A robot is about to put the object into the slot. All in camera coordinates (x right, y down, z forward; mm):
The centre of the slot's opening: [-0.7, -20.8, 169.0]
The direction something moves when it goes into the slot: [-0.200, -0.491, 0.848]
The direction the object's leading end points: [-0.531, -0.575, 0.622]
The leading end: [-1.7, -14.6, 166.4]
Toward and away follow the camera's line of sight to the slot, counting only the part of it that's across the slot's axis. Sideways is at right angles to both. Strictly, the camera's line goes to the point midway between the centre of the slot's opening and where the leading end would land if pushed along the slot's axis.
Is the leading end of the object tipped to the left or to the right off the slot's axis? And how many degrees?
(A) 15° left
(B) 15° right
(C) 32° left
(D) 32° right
A

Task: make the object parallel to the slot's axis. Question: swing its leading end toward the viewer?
No

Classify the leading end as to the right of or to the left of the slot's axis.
Left

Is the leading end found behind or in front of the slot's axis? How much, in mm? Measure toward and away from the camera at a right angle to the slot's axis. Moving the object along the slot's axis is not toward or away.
2.9 mm behind
